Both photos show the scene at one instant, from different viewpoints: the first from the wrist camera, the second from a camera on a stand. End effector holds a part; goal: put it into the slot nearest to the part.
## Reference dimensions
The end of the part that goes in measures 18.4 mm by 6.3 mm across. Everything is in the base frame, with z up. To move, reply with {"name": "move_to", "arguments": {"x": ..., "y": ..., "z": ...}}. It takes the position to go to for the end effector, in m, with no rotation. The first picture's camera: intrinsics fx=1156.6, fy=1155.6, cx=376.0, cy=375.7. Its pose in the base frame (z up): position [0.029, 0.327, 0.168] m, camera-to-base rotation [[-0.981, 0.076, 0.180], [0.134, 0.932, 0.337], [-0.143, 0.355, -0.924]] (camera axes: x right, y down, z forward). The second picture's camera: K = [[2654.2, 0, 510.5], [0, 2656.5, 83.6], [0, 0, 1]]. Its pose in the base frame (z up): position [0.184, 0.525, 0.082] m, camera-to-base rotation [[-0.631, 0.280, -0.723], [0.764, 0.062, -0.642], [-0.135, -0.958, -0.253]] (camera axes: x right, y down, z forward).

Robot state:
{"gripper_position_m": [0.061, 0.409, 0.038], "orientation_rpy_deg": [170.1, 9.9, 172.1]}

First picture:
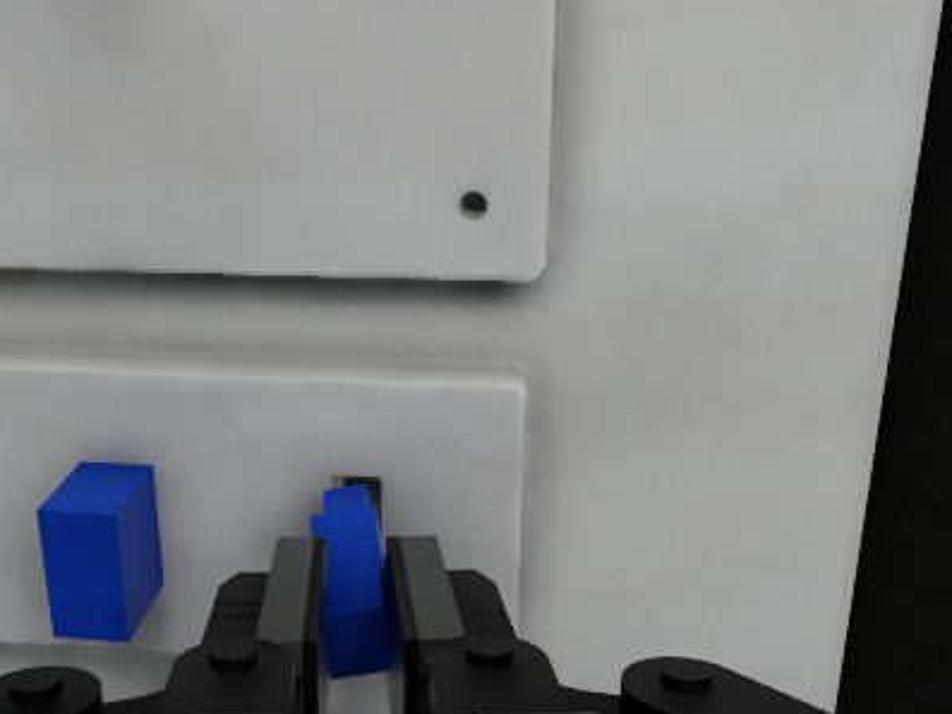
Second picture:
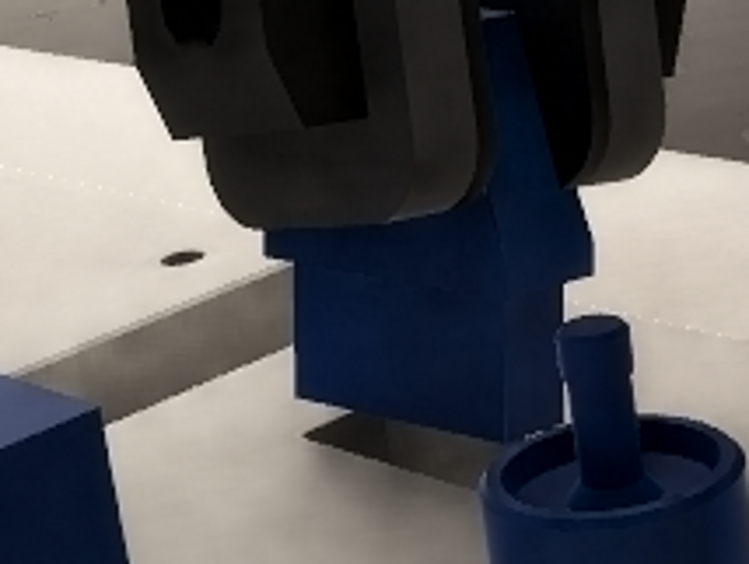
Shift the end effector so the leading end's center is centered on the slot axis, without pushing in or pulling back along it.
{"name": "move_to", "arguments": {"x": 0.061, "y": 0.409, "z": 0.038}}
